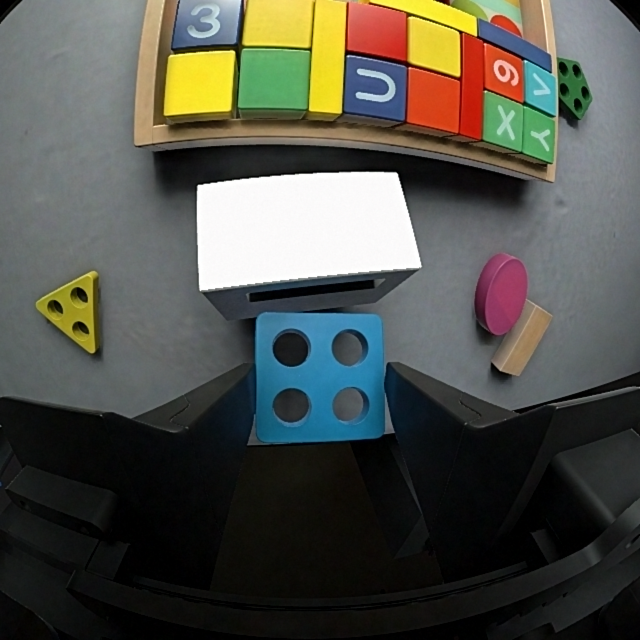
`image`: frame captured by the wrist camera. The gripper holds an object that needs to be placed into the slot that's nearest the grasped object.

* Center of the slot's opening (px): (316,290)
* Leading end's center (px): (319,315)
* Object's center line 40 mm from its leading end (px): (320,428)
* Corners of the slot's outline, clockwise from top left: (245,293), (386,278), (375,288), (249,302)
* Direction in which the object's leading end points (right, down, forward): [-0.01, -0.98, 0.18]
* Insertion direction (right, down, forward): [-0.14, -0.98, 0.15]
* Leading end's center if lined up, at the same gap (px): (319,314)
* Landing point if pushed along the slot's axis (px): (315,290)

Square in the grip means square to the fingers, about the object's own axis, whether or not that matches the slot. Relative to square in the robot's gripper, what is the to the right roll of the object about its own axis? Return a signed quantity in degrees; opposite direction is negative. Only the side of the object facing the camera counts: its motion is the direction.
6

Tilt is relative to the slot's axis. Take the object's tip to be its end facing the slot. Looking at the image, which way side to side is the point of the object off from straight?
Right

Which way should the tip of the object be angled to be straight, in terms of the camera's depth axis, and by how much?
Toward the camera, 2°

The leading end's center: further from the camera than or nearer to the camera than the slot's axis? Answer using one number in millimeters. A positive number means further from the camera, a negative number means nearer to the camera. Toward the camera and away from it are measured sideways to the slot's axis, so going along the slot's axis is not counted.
0
